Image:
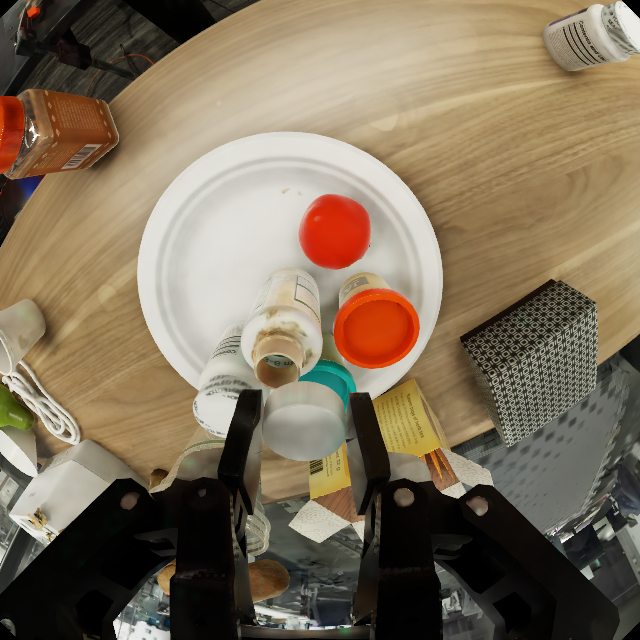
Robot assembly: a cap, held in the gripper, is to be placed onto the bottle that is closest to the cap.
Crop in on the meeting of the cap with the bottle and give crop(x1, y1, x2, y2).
crop(170, 230, 400, 460)
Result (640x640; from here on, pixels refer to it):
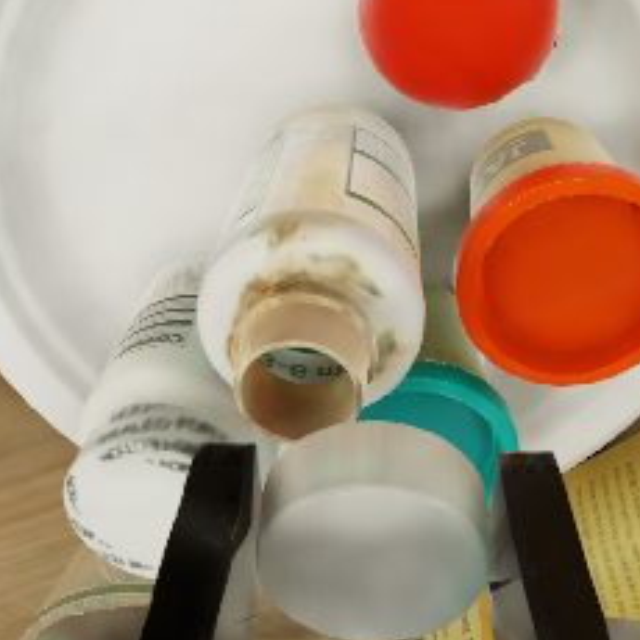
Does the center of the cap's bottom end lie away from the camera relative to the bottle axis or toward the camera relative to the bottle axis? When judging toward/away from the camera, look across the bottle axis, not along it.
Toward
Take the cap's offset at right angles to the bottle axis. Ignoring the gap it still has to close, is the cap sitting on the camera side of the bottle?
Yes
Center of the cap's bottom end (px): (374, 506)
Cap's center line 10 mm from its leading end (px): (372, 566)
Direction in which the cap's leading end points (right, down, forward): [-0.02, -0.43, 0.90]
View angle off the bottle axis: 38°
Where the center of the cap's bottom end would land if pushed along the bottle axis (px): (380, 348)
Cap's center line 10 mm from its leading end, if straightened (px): (372, 567)
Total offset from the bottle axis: 17 mm
